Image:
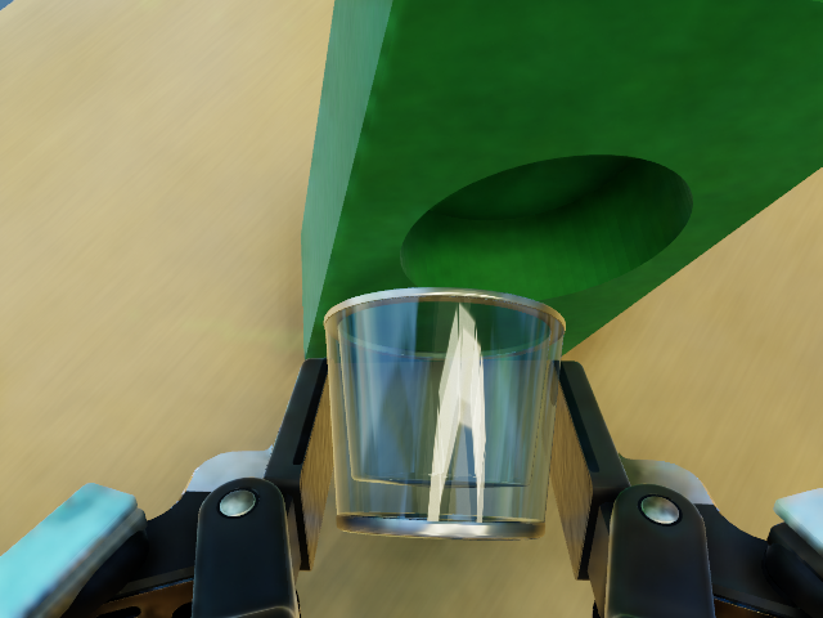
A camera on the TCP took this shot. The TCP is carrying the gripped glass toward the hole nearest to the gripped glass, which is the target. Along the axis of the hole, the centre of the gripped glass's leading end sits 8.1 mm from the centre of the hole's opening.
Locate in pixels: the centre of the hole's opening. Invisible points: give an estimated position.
x=541, y=245

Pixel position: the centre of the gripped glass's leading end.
x=443, y=326

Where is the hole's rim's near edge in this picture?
x=543, y=160

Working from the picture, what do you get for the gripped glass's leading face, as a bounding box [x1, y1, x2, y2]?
[324, 286, 565, 354]

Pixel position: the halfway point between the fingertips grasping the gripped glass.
x=442, y=389

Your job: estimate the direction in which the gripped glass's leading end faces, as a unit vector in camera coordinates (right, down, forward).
[0.03, -0.95, 0.30]

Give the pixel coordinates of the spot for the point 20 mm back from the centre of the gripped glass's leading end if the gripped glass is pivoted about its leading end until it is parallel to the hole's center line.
x=455, y=421

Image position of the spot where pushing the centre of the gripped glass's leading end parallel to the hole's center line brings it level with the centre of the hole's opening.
x=438, y=291

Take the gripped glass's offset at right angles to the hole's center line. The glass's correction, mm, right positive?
21.6 mm

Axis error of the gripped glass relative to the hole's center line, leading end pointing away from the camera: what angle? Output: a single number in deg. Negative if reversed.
-4

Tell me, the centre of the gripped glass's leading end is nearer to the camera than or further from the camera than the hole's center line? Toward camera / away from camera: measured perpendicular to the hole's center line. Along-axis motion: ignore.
Further

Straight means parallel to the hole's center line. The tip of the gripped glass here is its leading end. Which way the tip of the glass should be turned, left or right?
It should be turned to the left.
